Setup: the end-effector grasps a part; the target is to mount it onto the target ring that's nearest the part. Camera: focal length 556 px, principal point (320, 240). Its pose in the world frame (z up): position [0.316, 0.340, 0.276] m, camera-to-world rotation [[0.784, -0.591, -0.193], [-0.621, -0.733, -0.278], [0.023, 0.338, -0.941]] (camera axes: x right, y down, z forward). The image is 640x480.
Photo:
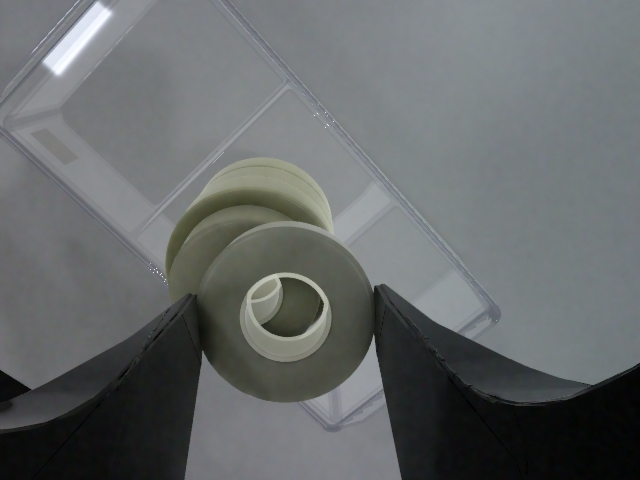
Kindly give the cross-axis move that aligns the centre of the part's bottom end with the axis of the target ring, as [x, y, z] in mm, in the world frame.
[-12.2, 6.8, 0.0]
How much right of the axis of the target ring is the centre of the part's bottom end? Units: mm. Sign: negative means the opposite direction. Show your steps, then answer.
Leading end at (287, 301), target ring at (244, 293)
Gap along the axis ≈ 10.5 mm
Pushed straight on, it lands at (288, 286)
Its miss has a component of 42.7 px right
Scale that way ≈ 3.24 px/mm
Offset = 42.7 / 3.24 = 13.2 mm
Answer: 13.2
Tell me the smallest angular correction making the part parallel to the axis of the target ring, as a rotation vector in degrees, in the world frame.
[10, -8, 0]
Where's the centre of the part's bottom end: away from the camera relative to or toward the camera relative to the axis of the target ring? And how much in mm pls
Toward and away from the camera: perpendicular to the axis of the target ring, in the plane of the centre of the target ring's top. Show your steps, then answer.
Leading end at (287, 301), target ring at (244, 293)
Gap along the axis ≈ 10.5 mm
Pushed straight on, it lands at (288, 286)
Its miss has a component of 13.7 px toward the camera
Scale that way ≈ 2.94 px/mm
Offset = 13.7 / 2.94 = 4.7 mm
Answer: Toward, 4.7 mm
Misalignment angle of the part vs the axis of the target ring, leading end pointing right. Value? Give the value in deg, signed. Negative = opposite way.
2
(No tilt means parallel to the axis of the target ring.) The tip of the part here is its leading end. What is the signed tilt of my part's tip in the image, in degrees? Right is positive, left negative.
2°
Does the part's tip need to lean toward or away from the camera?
It needs to lean toward the camera.
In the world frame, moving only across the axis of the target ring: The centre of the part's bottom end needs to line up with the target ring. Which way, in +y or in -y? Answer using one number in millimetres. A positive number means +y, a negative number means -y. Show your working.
Move right ≈ -13.2 mm, along [0.66, -0.75, 0.00]
Move away from the camera ≈ 4.7 mm, along [-0.75, -0.66, 0.00]
y: -13.2 × -0.75 + 4.7 × -0.66 = 6.8 mm
Answer: 6.8
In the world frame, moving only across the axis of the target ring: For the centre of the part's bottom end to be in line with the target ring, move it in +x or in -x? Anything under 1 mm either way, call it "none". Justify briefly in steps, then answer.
Move right ≈ -13.2 mm, along [0.66, -0.75, 0.00]
Move away from the camera ≈ 4.7 mm, along [-0.75, -0.66, 0.00]
x: -13.2 × 0.66 + 4.7 × -0.75 = -12.2 mm
Answer: -x
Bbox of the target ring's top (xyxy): [167, 221, 320, 359]
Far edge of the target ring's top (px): (234, 359)
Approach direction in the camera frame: [-0.02, -0.34, 0.94]
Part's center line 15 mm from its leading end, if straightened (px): (285, 326)
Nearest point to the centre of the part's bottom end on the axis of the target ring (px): (240, 309)
